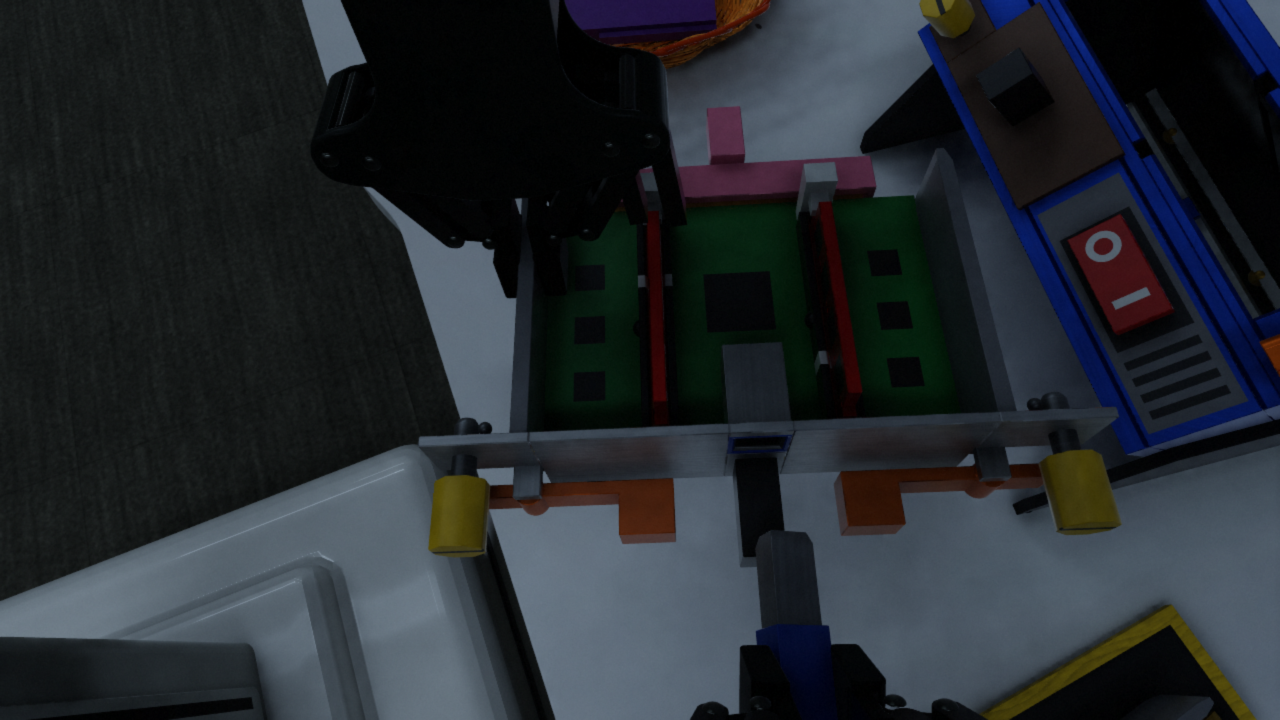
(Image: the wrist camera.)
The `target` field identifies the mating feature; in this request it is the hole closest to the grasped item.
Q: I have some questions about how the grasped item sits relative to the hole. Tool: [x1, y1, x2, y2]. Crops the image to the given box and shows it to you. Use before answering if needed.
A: [560, 340, 940, 720]
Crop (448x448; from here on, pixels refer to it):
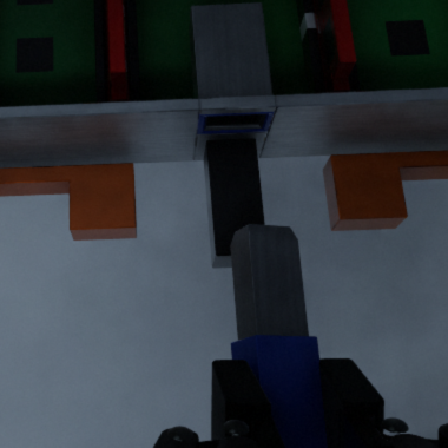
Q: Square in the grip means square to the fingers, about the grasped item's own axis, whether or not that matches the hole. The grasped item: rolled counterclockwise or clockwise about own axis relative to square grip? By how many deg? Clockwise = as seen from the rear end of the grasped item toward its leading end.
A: 16 degrees clockwise
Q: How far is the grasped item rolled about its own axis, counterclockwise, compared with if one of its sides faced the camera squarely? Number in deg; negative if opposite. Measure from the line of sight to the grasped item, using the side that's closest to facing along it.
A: -28
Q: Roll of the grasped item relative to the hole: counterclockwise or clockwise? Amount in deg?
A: 21 degrees clockwise
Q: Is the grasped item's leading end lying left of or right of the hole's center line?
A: Right
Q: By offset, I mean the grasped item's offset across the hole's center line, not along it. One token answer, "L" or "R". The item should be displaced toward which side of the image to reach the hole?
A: L
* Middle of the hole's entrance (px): [235, 123]
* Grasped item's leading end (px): [262, 228]
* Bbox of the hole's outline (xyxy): [205, 114, 265, 131]
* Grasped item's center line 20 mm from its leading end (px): [271, 324]
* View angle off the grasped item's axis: 77 degrees
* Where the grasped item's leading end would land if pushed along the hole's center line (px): [251, 119]
